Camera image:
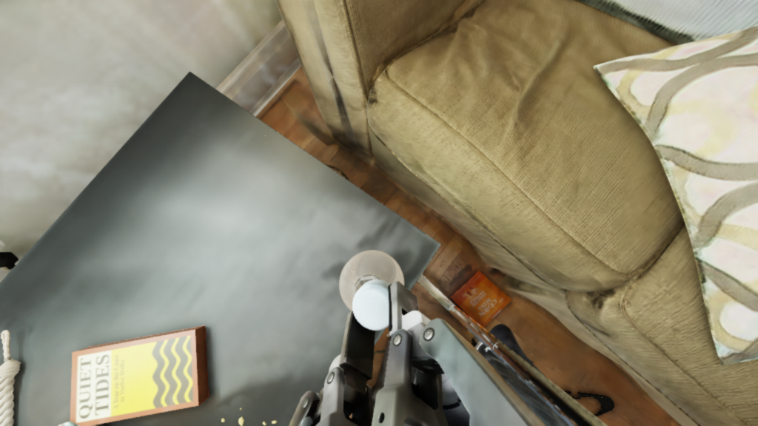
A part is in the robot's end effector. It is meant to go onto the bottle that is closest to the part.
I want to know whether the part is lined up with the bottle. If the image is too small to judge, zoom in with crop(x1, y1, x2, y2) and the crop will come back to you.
crop(340, 240, 440, 340)
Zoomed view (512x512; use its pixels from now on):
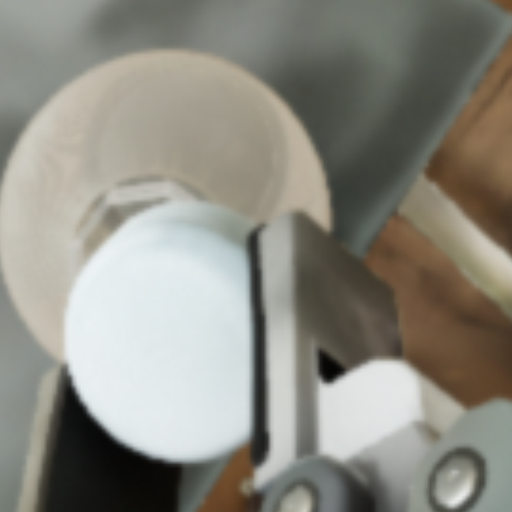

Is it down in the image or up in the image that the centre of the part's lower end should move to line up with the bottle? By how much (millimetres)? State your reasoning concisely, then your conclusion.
Leading end at (194, 310), bottle at (148, 271)
Gap along the axis ≈ 10.9 mm
Pushed straight on, it lands at (196, 294)
Its miss has a component of 21.9 px down in the image
Scale that way ≈ 7.16 px/mm
Offset = 21.9 / 7.16 = 3.1 mm
Answer: up, 3.1 mm

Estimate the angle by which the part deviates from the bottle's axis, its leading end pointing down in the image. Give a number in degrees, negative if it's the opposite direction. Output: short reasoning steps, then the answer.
Leading end at (194, 310)
10 mm back along its center line: (179, 337)
If it were straight, that would be at (191, 328)
The difference has a component of 9.1 px down in the image
At about 8.2 px/mm, that's 9.1 / 8.2 = 1.1 mm
Its back end leans asin(1.1 / 10) = 6° that way, so its leading end points up in the image
Answer: -6

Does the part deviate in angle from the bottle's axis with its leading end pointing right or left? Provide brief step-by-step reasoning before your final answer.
Leading end at (194, 310)
10 mm back along its center line: (179, 337)
If it were straight, that would be at (191, 328)
The difference has a component of 12.2 px left
At about 7.82 px/mm, that's 12.2 / 7.82 = 1.6 mm
Its back end leans asin(1.6 / 10) = 9° that way, so its leading end points right
Answer: right

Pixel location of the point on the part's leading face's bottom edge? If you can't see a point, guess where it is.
(196, 423)

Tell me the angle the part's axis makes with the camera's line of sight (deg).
21°

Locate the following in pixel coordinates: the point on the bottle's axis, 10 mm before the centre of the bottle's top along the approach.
(143, 285)

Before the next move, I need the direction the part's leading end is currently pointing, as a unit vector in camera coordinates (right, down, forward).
[0.18, 0.04, 0.98]
